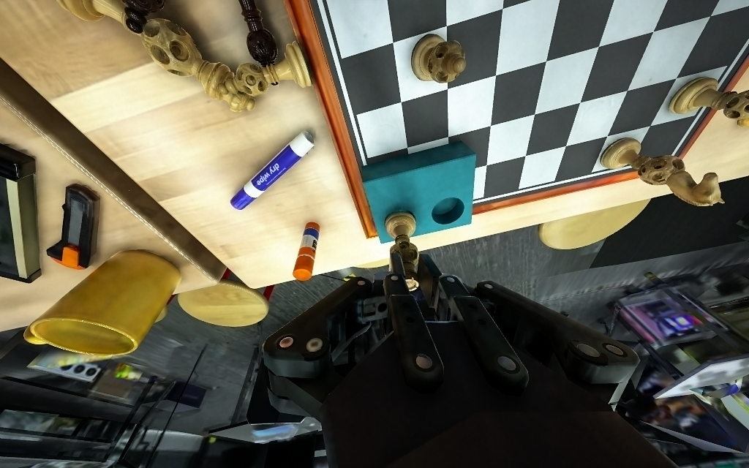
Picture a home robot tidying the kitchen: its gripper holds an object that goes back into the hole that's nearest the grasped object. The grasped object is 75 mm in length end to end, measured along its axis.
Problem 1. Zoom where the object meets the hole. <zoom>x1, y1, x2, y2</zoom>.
<zoom>320, 170, 480, 330</zoom>
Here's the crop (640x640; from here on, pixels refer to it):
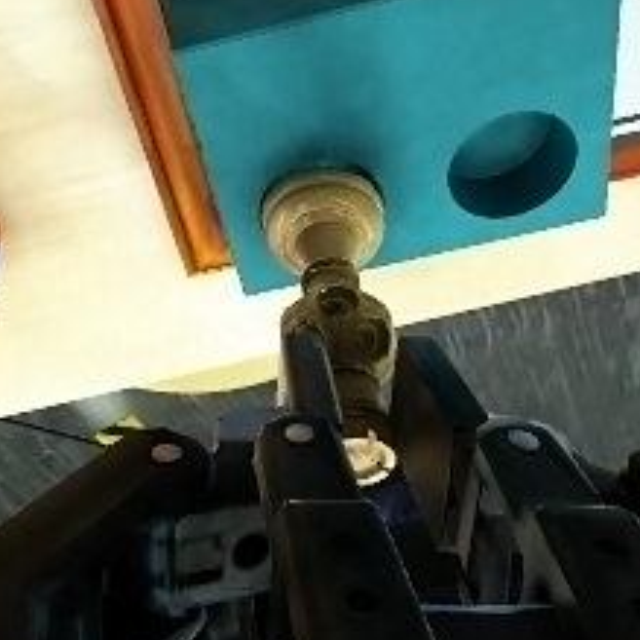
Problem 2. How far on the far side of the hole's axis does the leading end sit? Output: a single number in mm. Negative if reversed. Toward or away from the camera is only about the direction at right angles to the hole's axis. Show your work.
Leading end at (321, 214), hole at (320, 211)
Gap along the axis ≈ 6.9 mm
Pushed straight in, it lands at (316, 198)
Its miss has a component of 13.5 px to the near side
Scale that way ≈ 3.03 px/mm
Offset = 13.5 / 3.03 = 4.5 mm
=> -4.5
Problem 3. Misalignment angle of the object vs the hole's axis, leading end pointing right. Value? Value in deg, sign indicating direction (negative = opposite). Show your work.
Leading end at (321, 214)
50 mm back along its center line: (341, 365)
If it were straight, that would be at (359, 362)
The difference has a component of 18.8 px left
At about 4.85 px/mm, that's 18.8 / 4.85 = 3.9 mm
Its rear end leans asin(3.9 / 50) = 4° that way, so its leading end points right
=> 4
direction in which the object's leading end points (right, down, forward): [0.00, -0.66, 0.75]
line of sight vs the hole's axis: 39 deg
